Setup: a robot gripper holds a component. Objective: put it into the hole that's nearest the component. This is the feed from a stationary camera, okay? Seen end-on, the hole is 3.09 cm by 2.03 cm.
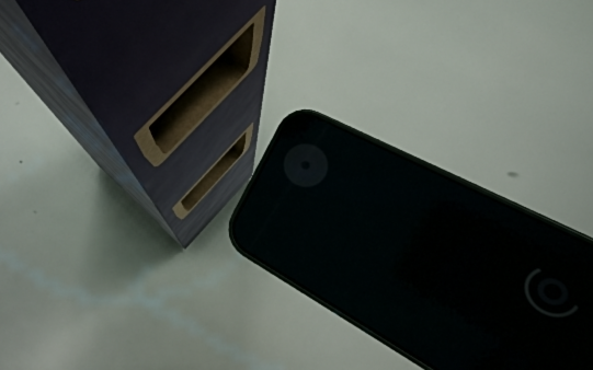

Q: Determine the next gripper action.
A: Swing the component's rear end 12° toward the bottom of the picture and 4° to the far side, pivoting on its leading end. Twist it 17° clockwise, as seen from its rear end. Shift the component 5 mm toward the top of the picture and 8 mm to the far side. Then guide it straight in.
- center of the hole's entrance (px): (205, 93)
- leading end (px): (263, 173)
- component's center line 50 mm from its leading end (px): (562, 334)
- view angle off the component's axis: 78°
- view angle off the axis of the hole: 72°
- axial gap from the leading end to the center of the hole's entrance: 21 mm
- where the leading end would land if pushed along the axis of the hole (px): (181, 104)
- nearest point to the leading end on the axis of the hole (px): (284, 157)
